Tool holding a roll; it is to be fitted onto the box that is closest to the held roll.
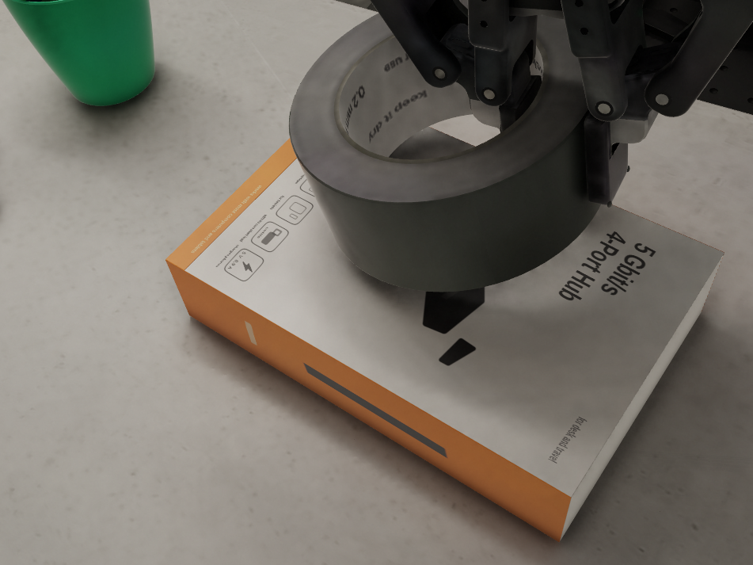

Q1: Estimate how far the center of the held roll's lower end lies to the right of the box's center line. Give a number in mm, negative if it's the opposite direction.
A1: 12.0
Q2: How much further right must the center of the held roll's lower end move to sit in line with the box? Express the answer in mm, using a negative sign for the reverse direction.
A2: -12.0
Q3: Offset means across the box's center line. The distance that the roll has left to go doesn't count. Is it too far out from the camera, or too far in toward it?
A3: Too far out from the camera, 26.3 mm.
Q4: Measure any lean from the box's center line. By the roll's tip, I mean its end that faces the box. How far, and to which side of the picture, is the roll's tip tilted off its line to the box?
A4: 11° to the right
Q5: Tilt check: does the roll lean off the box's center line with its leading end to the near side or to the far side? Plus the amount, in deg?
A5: 1° to the near side
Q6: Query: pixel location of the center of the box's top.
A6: [434, 255]
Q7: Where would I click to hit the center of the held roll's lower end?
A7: [463, 178]
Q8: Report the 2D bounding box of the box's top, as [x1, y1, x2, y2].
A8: [163, 87, 726, 499]
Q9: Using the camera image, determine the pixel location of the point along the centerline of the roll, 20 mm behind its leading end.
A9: [453, 143]
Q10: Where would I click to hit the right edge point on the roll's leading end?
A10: [610, 154]
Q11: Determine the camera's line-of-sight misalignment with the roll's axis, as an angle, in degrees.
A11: 46
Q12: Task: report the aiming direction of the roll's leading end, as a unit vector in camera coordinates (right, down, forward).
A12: [0.29, 0.58, 0.76]
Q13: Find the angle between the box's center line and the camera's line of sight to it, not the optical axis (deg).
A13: 39
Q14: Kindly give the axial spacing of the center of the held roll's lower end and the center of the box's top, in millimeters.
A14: 17.6
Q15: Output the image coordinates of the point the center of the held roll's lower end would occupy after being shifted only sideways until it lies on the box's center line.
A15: [433, 228]
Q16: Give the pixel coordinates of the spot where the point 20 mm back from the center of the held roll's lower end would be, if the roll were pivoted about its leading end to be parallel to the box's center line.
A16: [463, 143]
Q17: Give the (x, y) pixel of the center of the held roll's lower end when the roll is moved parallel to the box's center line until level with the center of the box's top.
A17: [462, 207]
